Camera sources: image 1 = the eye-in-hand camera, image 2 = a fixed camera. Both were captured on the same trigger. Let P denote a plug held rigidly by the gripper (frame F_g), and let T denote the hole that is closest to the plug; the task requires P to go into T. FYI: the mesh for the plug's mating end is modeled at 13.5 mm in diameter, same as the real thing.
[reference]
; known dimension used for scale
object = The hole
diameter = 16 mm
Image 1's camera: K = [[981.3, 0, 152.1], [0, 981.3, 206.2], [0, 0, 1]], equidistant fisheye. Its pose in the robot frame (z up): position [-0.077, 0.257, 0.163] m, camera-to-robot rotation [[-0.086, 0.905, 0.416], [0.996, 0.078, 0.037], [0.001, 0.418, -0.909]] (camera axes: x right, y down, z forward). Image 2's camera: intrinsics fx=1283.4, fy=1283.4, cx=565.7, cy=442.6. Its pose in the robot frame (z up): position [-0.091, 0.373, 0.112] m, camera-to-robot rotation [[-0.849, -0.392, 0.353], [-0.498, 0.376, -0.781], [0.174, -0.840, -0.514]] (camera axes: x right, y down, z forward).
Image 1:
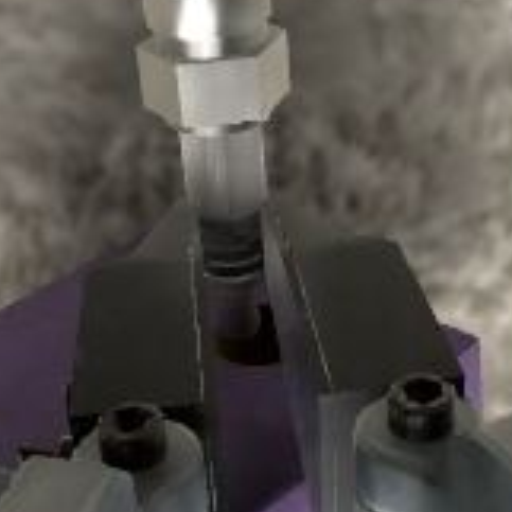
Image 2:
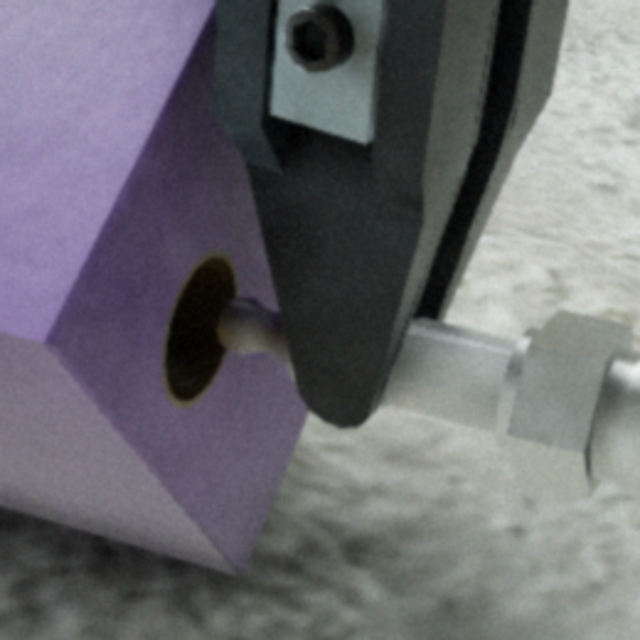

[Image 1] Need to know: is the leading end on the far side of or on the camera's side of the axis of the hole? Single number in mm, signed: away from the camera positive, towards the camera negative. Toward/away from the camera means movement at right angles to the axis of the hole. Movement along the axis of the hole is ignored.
0.5
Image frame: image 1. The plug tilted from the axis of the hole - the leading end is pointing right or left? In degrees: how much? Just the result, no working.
Left, 5°
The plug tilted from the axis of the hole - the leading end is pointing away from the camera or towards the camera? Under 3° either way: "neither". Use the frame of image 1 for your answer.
Away
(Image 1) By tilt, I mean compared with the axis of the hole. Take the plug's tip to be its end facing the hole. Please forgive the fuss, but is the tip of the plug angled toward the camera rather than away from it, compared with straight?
No
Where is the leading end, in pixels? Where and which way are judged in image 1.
(239,328)
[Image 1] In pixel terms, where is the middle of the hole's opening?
(268,333)
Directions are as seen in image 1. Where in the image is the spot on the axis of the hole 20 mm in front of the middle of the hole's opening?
(244,209)
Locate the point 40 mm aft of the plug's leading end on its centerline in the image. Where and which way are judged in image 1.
(214,68)
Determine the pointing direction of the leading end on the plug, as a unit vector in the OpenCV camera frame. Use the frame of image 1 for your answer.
[0.12, 0.86, 0.49]
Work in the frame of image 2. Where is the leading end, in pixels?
(231,322)
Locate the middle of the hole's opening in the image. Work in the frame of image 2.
(202,329)
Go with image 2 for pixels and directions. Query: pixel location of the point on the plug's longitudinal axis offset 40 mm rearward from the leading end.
(574,404)
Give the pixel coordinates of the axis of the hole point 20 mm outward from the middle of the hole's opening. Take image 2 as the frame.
(377,377)
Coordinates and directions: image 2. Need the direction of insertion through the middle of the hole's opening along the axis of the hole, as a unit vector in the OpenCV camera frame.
[-0.96, -0.26, 0.11]
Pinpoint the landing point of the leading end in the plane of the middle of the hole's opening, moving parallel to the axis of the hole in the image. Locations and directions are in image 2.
(219,318)
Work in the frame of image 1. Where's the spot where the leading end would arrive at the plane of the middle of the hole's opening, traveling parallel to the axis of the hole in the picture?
(240,336)
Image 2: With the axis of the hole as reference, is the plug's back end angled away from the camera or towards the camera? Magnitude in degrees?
Towards, 7°
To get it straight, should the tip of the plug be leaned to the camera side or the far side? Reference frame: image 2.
Lean it 7° to the camera side.
